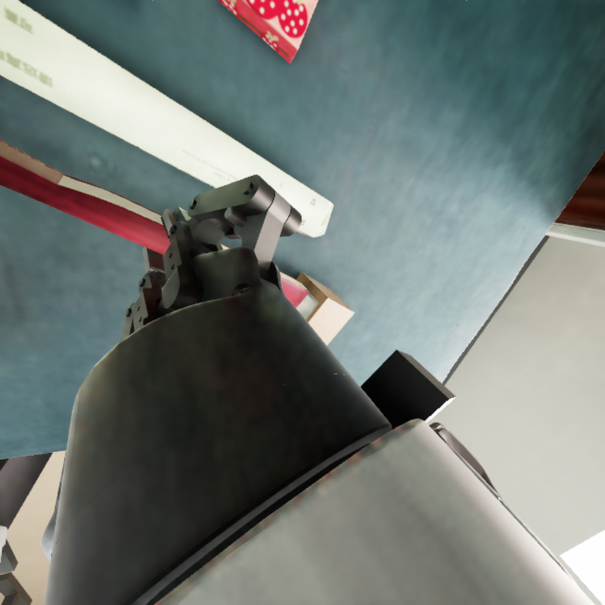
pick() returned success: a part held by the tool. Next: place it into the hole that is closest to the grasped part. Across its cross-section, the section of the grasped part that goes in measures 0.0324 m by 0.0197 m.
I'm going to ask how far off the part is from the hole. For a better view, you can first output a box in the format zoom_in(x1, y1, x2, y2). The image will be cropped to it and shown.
zoom_in(250, 260, 350, 360)
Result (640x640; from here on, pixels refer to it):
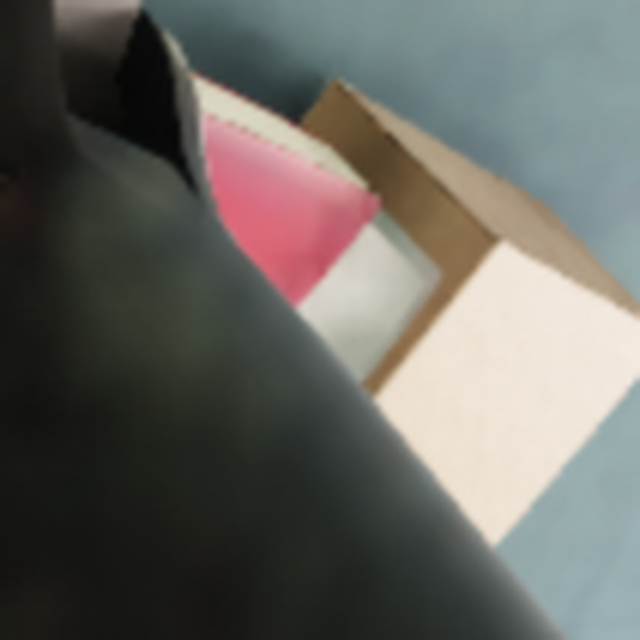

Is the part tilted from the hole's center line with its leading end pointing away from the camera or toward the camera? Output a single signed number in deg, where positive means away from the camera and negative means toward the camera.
4

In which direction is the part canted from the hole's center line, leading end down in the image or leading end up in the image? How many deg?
up, 1 degree

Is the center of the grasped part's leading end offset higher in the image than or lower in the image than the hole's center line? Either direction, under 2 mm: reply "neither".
higher

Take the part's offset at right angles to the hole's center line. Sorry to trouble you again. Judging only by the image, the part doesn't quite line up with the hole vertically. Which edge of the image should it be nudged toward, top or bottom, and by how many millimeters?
Bottom, 11.0 mm
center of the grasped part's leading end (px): (303, 241)
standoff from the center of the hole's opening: 9.8 mm

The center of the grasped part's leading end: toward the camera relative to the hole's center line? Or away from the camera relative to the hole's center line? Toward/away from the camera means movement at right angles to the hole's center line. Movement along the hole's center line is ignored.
away

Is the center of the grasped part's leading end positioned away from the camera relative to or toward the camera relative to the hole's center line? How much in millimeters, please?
away, 7.6 mm

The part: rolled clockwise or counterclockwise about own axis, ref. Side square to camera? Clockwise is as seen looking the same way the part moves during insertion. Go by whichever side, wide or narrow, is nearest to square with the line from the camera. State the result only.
clockwise
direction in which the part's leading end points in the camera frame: [0.60, 0.27, 0.75]
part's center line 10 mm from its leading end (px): (268, 225)
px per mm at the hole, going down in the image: 5.4
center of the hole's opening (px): (340, 323)
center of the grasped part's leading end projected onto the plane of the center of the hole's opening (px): (338, 258)
